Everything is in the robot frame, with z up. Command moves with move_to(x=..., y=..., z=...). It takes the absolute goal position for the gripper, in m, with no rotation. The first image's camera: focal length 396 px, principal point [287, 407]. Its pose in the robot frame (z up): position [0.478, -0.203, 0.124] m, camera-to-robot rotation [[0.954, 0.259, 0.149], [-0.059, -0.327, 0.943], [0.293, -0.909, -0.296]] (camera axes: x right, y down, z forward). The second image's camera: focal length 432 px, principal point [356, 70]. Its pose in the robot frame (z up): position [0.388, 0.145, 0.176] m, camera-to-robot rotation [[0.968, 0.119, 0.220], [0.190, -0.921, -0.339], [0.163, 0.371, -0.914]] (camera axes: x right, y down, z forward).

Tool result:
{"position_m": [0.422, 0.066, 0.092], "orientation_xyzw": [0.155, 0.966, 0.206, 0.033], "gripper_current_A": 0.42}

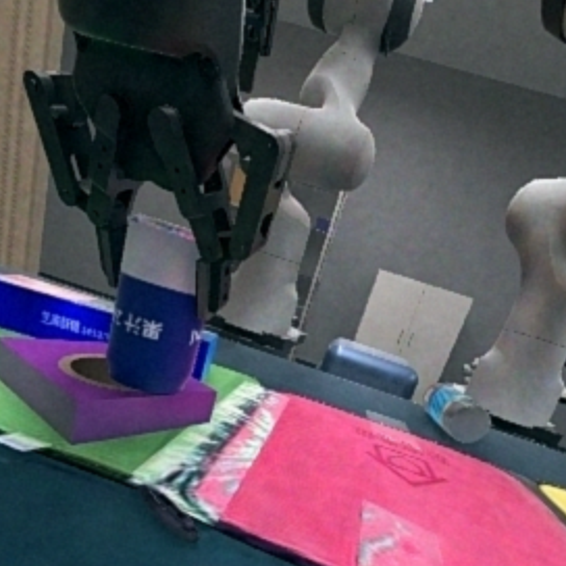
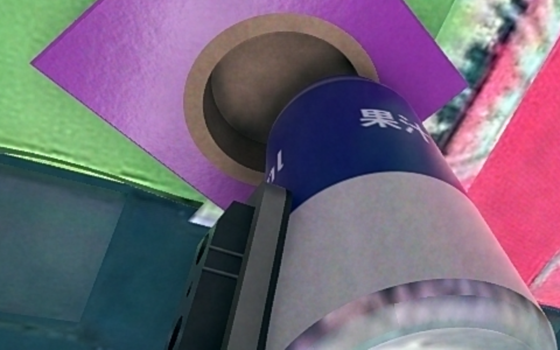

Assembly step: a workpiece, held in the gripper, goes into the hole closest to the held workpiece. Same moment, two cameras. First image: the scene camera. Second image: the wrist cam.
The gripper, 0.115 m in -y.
move_to(x=0.422, y=-0.049, z=0.092)
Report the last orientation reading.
[0.155, 0.966, 0.206, 0.033]
